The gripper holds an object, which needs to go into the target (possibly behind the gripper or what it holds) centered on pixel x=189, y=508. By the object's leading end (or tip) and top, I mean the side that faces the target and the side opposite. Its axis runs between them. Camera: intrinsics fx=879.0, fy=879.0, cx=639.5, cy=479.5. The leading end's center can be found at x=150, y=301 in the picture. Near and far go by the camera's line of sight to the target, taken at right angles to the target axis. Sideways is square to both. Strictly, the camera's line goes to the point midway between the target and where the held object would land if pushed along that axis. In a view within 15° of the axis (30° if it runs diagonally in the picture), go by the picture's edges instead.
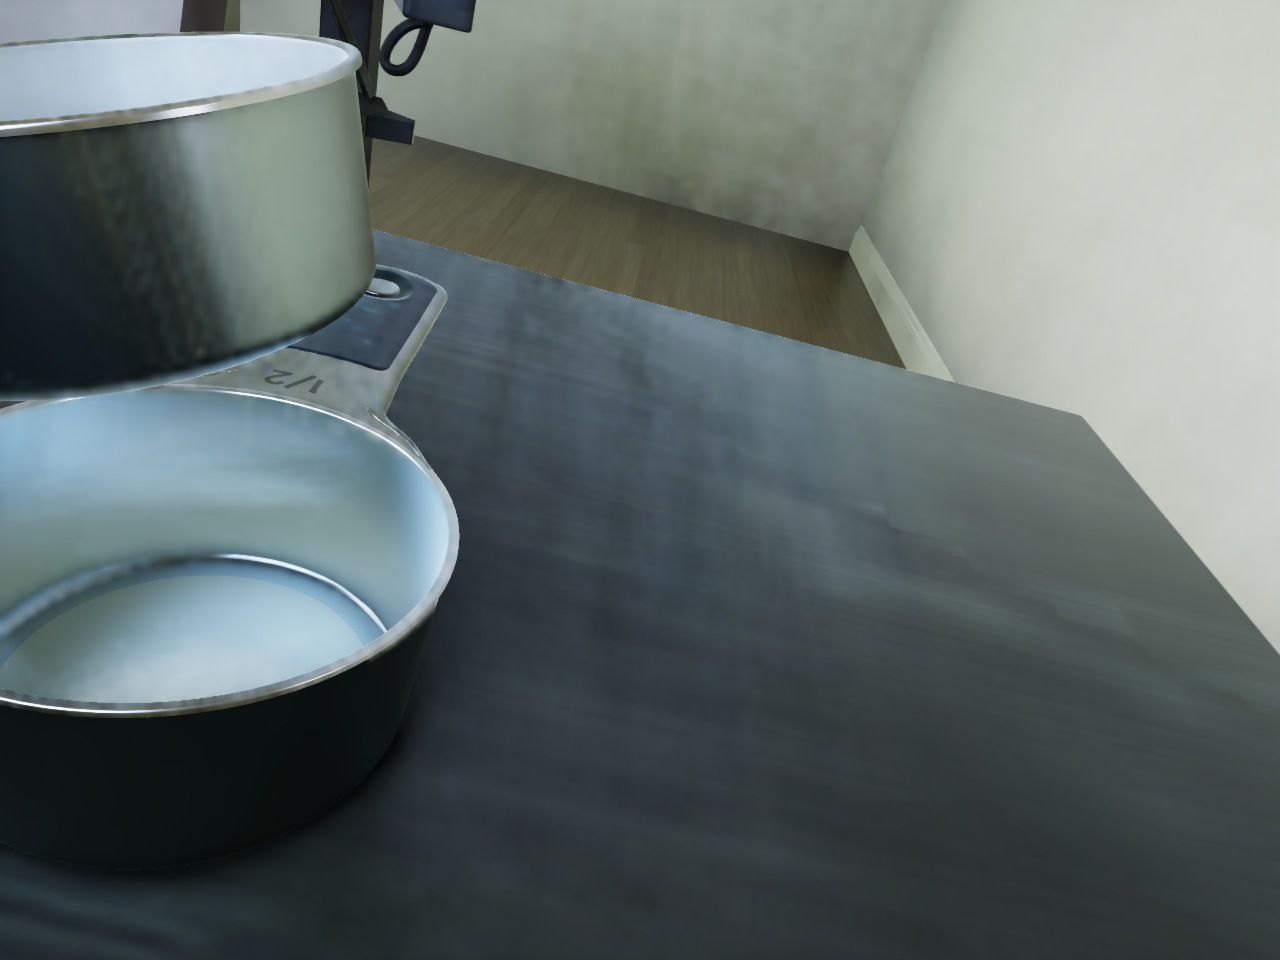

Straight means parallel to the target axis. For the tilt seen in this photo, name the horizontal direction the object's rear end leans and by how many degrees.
Left, 14.4°
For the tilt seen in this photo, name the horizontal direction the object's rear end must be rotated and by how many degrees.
Right, 14.4°
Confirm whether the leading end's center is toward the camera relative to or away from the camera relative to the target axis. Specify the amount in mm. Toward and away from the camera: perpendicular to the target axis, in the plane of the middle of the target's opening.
3 mm away
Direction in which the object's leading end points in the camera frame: [0.02, 0.83, 0.55]
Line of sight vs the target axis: 54.7°
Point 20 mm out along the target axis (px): x=186, y=378
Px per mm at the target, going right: 8.3
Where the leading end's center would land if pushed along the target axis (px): x=159, y=496
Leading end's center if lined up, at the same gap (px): x=185, y=314
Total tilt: 14.9°
